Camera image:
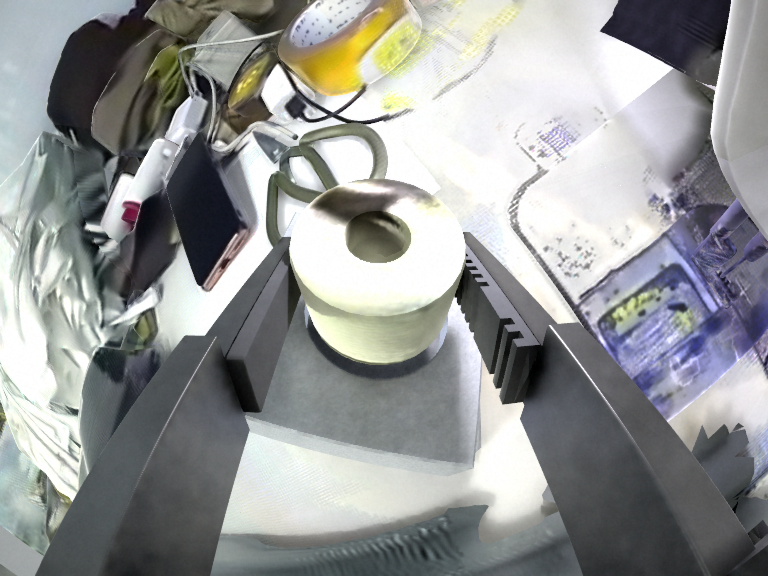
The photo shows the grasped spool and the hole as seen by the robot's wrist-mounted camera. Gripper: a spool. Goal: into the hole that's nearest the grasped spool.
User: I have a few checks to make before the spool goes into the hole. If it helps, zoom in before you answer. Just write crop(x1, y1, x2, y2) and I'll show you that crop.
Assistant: crop(280, 190, 540, 450)
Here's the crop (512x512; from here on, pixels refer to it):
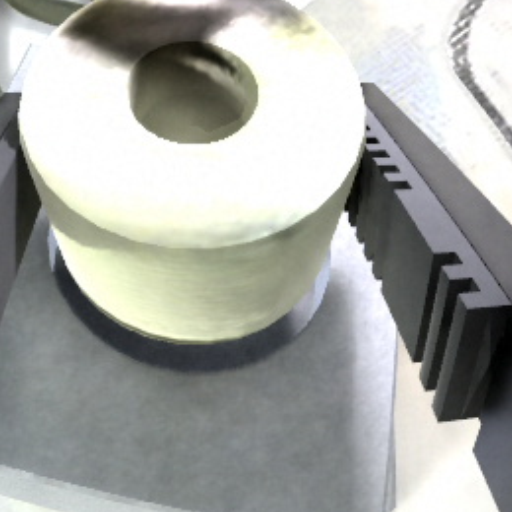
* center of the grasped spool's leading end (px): (194, 216)
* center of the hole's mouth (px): (191, 236)
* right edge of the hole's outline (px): (332, 260)
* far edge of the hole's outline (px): (210, 128)
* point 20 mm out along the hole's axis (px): (205, 159)
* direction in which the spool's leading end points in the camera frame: [-0.01, 0.53, 0.85]
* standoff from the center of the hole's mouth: 5 mm
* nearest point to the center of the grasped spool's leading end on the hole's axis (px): (195, 217)
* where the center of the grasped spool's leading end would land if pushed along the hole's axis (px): (190, 235)

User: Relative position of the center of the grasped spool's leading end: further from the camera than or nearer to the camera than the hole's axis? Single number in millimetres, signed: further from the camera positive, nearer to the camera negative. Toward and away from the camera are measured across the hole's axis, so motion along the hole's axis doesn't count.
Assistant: 0

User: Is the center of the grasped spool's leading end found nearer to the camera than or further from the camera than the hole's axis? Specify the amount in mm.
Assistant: 0 mm

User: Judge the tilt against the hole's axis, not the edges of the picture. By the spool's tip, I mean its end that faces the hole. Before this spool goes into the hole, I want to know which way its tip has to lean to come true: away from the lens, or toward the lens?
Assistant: Toward the lens

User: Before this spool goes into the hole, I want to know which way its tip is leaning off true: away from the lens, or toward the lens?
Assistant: Away from the lens
